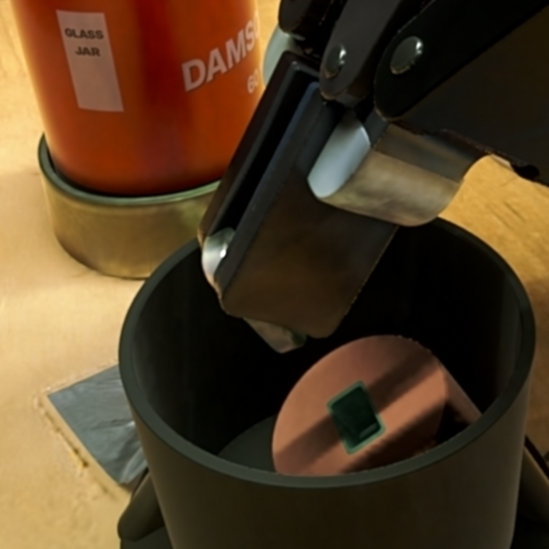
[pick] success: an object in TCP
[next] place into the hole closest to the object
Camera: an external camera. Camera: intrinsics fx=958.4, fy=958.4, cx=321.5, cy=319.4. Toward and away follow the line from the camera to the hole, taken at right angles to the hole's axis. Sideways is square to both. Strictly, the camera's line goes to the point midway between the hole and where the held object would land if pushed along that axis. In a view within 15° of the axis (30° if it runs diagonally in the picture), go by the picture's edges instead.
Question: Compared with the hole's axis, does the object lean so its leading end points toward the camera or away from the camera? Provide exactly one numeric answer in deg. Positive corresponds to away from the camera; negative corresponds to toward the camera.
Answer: 0
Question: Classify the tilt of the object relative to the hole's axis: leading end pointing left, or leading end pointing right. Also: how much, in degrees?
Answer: 0°
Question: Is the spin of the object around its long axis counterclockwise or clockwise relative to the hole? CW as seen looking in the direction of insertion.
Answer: Clockwise
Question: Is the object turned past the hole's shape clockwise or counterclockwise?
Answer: clockwise
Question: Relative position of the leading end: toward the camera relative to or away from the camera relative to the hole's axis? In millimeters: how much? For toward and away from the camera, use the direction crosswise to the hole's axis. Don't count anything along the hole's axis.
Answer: Toward, 8.4 mm
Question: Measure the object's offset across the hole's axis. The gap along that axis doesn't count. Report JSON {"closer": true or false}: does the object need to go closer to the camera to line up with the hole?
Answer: {"closer": false}
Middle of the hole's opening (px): (355, 416)
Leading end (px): (296, 334)
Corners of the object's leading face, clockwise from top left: (287, 319), (309, 311), (307, 350), (284, 358)
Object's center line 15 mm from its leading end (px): (250, 284)
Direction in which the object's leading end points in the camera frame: [0.50, 0.58, 0.64]
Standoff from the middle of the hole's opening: 34.2 mm
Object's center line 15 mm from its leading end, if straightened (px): (250, 285)
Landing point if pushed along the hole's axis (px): (385, 429)
